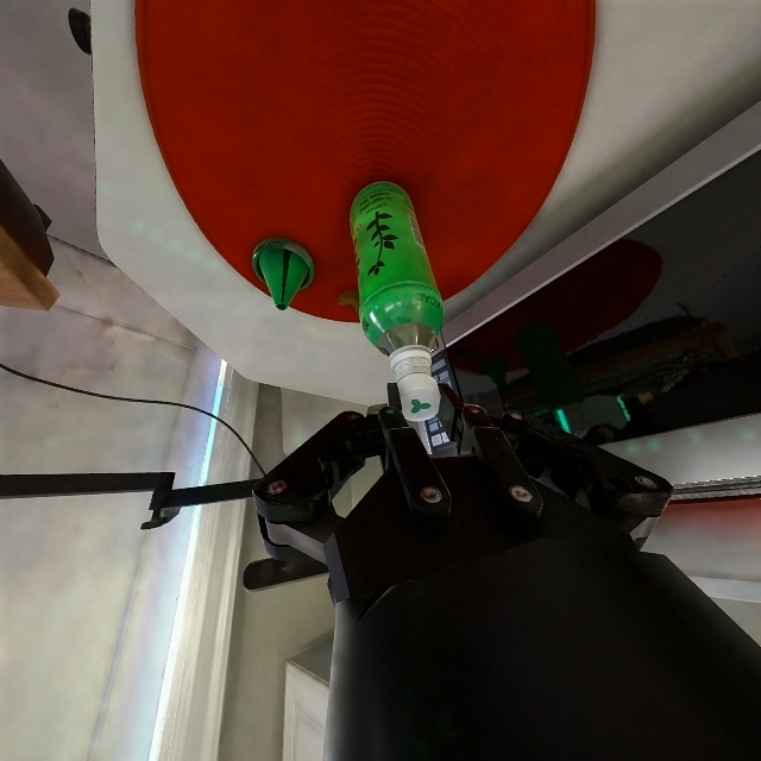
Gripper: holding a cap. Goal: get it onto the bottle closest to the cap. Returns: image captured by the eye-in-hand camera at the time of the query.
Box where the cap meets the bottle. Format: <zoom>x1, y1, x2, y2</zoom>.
<zoom>350, 320, 470, 440</zoom>
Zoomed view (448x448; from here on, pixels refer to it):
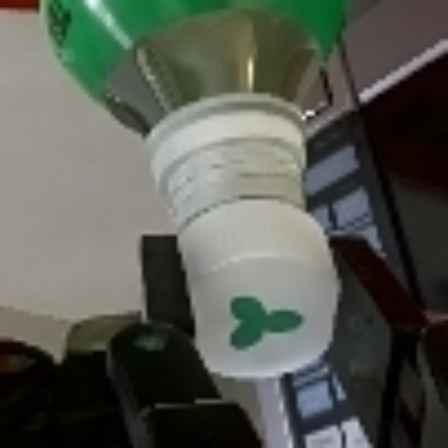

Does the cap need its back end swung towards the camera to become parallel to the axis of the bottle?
no

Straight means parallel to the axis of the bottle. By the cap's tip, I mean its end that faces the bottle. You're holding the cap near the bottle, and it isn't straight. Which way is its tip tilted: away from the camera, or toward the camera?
away
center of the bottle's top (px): (241,227)
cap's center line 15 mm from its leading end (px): (259,317)
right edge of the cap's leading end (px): (329,246)
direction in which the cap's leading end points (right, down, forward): [-0.02, -0.61, 0.79]
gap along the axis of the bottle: 0.82 cm
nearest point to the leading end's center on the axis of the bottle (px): (249,265)
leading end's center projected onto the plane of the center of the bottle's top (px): (240,223)
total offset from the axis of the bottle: 0.18 cm
